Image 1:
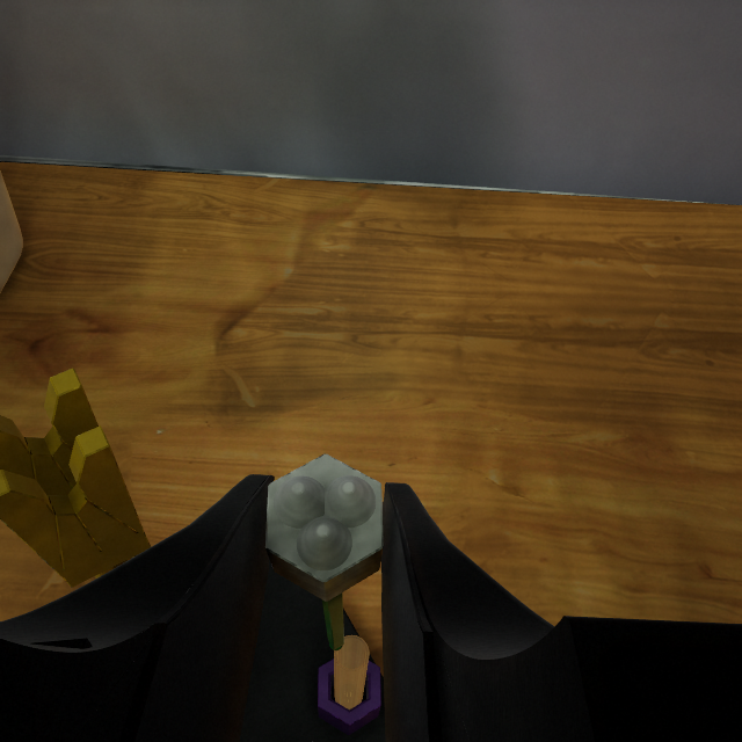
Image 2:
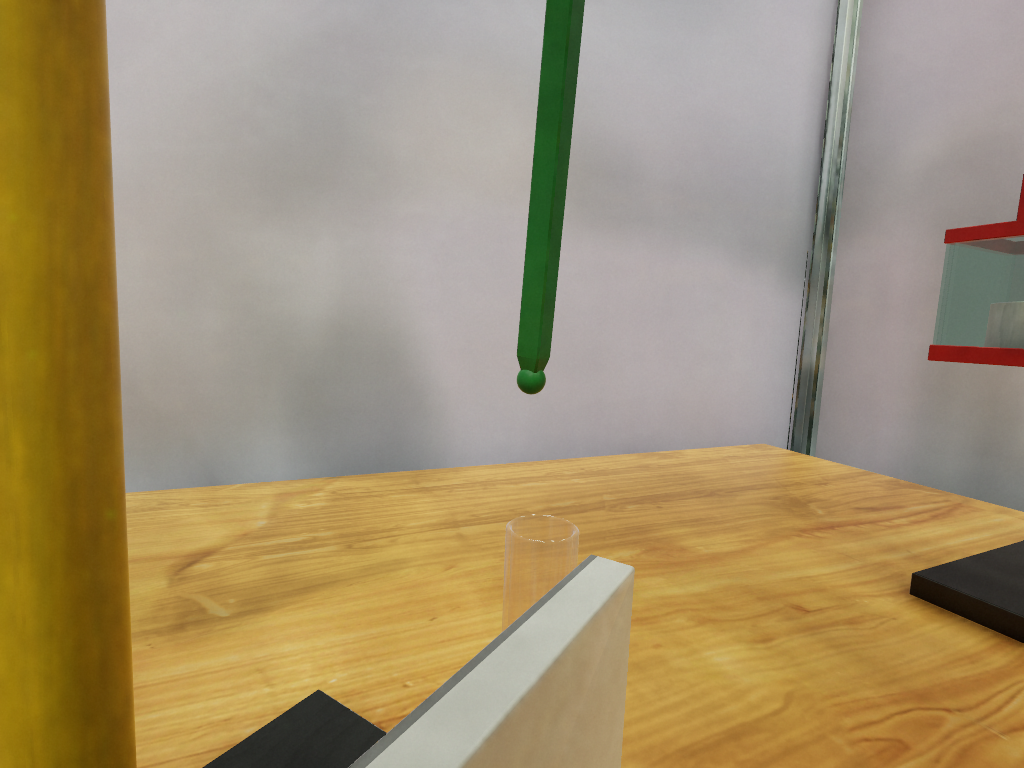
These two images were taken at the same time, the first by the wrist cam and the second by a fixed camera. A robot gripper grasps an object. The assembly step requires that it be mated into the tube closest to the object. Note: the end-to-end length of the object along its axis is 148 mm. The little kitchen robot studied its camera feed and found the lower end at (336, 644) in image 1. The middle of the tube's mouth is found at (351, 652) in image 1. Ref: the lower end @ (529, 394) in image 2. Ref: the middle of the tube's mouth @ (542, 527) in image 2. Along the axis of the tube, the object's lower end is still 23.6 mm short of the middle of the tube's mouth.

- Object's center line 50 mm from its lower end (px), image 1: (333, 616)
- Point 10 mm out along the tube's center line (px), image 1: (352, 645)
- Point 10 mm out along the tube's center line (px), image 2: (545, 470)
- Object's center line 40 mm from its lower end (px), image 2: (555, 116)
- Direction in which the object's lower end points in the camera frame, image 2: [-0.08, 0.97, 0.21]
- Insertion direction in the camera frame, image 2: [-0.04, 0.99, 0.11]
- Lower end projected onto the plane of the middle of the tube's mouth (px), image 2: (523, 538)
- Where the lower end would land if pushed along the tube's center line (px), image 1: (336, 662)

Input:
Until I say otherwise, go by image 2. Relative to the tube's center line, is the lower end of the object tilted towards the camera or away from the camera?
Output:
Away

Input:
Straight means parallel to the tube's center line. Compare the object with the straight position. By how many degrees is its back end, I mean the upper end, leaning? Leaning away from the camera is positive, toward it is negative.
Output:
-6°

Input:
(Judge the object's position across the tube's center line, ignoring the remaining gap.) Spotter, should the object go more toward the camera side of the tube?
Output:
No

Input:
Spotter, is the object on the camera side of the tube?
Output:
Yes

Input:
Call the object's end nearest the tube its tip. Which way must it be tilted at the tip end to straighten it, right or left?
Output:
right
